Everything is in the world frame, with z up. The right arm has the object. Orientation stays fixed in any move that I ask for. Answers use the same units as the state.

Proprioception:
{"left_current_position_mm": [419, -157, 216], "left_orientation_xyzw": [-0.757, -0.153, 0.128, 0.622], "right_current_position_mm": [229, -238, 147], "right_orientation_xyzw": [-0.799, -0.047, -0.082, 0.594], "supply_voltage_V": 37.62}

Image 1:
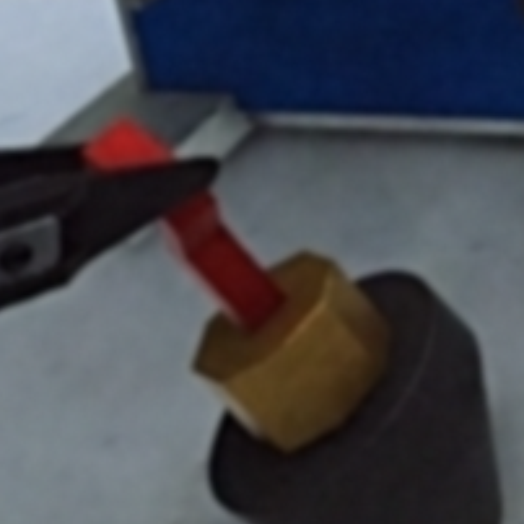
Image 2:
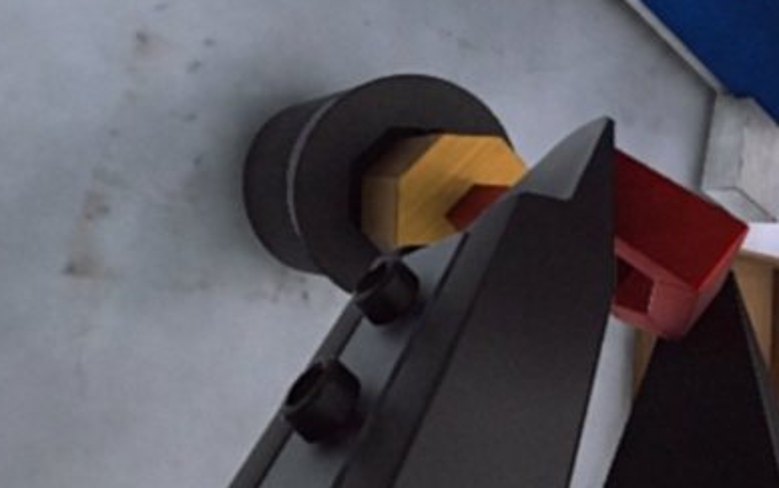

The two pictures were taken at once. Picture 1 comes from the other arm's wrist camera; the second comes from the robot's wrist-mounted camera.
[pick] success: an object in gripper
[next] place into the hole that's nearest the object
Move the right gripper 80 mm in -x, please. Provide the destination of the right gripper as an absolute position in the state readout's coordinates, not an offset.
[149, -238, 147]
